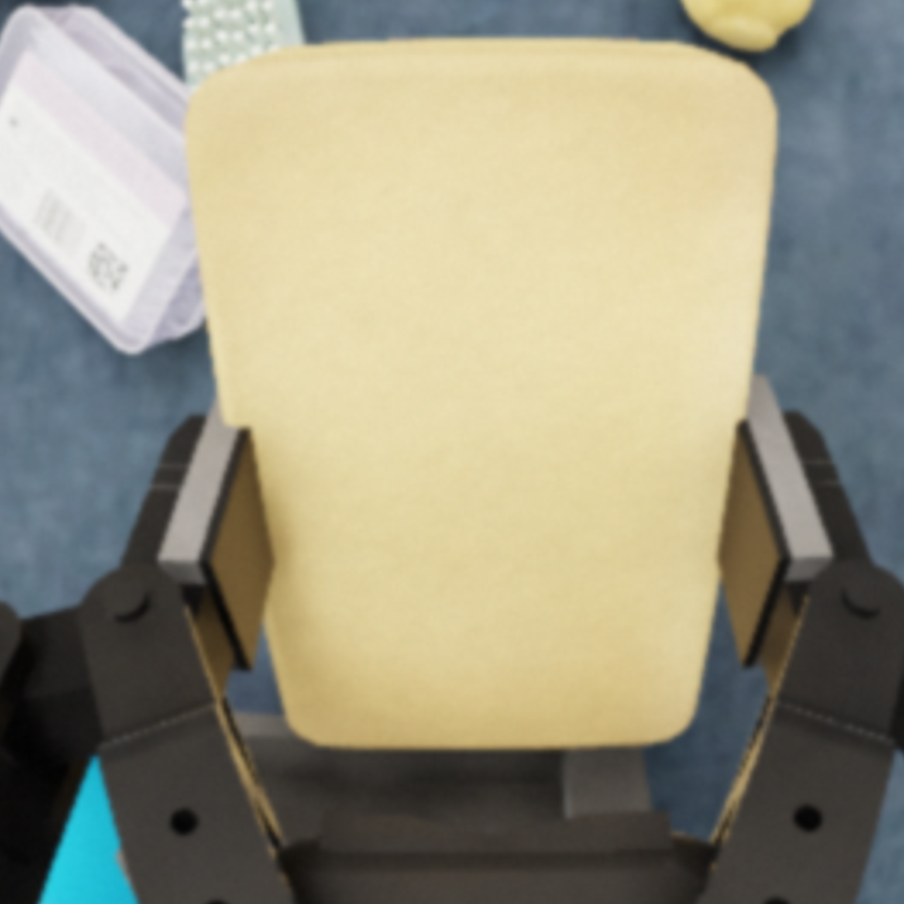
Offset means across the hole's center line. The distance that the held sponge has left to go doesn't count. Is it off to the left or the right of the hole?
right
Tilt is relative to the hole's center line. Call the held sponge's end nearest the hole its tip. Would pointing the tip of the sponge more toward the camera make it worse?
No
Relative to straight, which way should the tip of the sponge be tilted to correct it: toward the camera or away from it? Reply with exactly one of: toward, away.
toward
